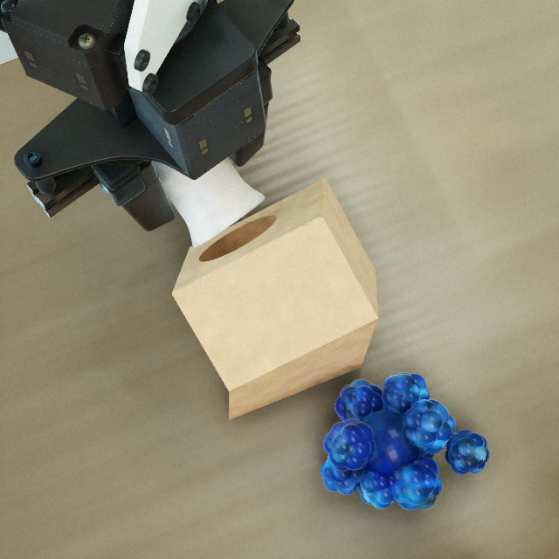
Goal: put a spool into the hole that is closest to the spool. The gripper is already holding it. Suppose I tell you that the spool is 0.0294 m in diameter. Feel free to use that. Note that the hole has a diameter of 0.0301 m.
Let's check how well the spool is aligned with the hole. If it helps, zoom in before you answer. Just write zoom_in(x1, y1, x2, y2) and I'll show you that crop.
zoom_in(170, 150, 310, 290)
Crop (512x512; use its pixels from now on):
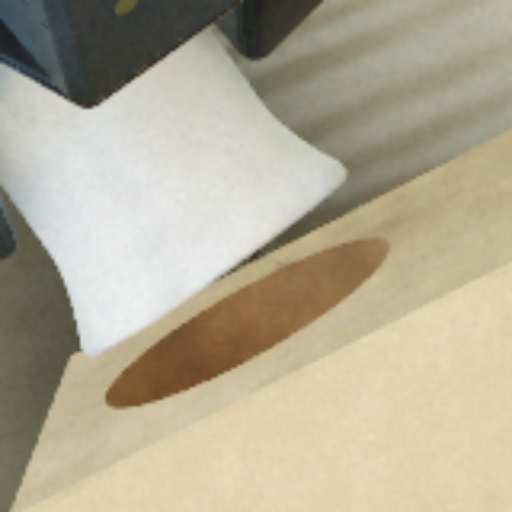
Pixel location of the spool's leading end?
(219, 267)
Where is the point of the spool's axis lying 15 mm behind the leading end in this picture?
(125, 134)
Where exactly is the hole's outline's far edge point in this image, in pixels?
(231, 294)
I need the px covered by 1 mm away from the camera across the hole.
2.2
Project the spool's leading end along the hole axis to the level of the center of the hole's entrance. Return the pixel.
(247, 316)
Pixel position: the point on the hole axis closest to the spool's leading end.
(218, 272)
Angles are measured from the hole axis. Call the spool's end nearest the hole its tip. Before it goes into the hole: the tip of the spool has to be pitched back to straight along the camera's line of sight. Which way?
Away from the lens
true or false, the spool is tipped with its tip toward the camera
true
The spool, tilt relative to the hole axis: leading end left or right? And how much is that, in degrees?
right, 6°
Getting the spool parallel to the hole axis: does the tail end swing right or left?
right
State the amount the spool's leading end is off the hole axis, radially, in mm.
2.0 mm
